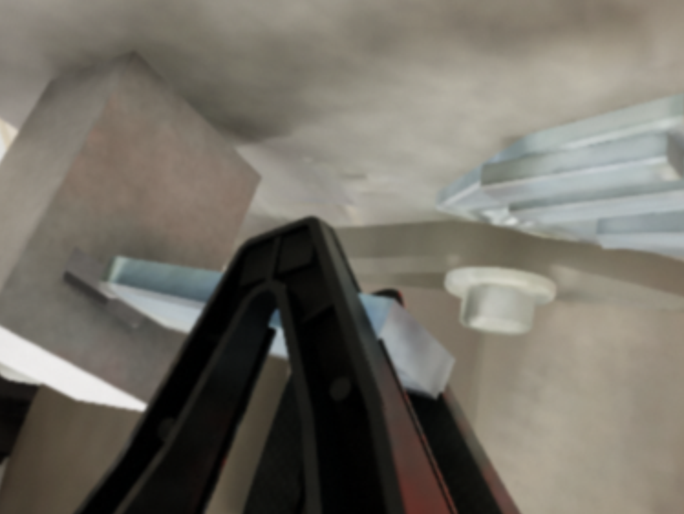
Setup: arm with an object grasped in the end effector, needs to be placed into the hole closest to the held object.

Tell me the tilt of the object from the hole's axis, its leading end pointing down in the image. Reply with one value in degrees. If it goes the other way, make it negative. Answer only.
-7

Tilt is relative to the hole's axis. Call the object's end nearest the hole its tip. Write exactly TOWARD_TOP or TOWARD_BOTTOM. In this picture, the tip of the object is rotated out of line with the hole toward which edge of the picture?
TOWARD_TOP

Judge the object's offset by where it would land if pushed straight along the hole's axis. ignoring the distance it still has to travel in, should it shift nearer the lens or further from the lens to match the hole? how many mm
nearer the lens, 4.7 mm

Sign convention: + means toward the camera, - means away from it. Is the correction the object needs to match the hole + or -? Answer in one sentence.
The correction is +.

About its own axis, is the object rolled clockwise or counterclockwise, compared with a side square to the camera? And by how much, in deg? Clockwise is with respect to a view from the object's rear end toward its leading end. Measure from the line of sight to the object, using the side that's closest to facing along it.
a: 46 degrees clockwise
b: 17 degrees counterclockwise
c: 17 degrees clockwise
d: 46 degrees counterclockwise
c

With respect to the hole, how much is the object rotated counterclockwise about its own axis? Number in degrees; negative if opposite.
2

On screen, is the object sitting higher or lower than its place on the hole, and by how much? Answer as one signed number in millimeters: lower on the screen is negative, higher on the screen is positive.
-0.9 mm

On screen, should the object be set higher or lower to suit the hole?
higher

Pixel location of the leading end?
[141, 294]

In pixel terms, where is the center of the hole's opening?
[108, 289]

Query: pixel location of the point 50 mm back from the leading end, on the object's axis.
[343, 338]

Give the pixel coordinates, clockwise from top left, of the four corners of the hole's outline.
[75, 246], [152, 298], [138, 329], [57, 279]

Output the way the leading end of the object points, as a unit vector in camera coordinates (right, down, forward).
[-0.75, -0.12, 0.65]

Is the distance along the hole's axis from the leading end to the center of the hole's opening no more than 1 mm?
No

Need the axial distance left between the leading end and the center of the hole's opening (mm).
3.8 mm

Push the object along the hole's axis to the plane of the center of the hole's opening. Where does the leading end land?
[129, 294]

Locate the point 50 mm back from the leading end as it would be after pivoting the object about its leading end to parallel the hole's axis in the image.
[353, 294]

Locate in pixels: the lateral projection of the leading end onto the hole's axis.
[120, 289]
